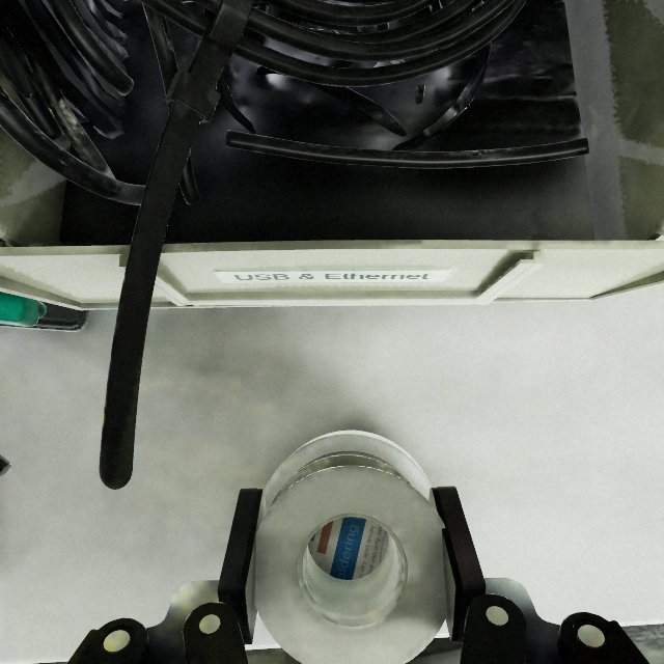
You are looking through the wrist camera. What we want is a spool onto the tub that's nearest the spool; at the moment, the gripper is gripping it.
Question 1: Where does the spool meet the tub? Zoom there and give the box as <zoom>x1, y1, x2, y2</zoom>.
<zoom>110, 254, 520, 664</zoom>
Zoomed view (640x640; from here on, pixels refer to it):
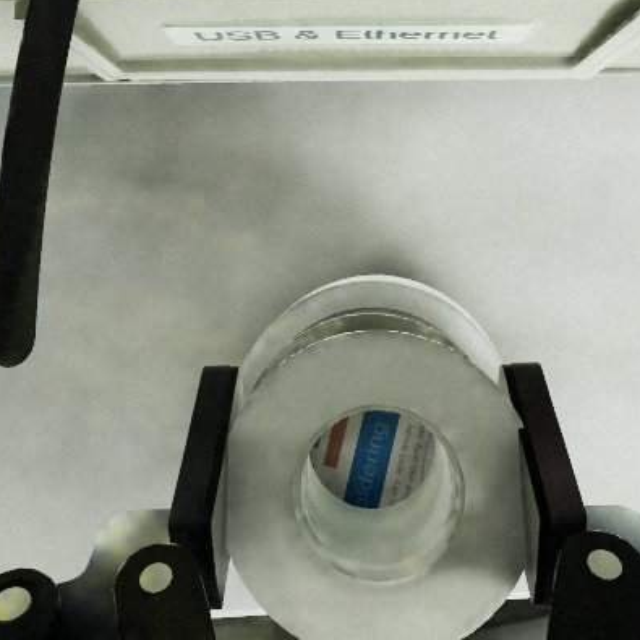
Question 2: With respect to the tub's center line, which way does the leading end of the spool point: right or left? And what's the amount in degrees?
left, 0.2 degrees
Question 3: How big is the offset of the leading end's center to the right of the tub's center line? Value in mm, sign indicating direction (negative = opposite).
-0.2
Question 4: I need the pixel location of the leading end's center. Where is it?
(371, 442)
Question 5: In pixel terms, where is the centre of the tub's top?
(372, 435)
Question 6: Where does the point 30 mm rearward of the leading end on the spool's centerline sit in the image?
(374, 477)
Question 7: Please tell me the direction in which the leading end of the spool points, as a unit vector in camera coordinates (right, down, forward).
[0.01, 0.17, 0.98]
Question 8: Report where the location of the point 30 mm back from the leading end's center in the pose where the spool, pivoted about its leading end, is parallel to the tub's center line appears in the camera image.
(374, 480)
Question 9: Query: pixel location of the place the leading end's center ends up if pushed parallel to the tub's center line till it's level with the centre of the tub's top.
(371, 435)
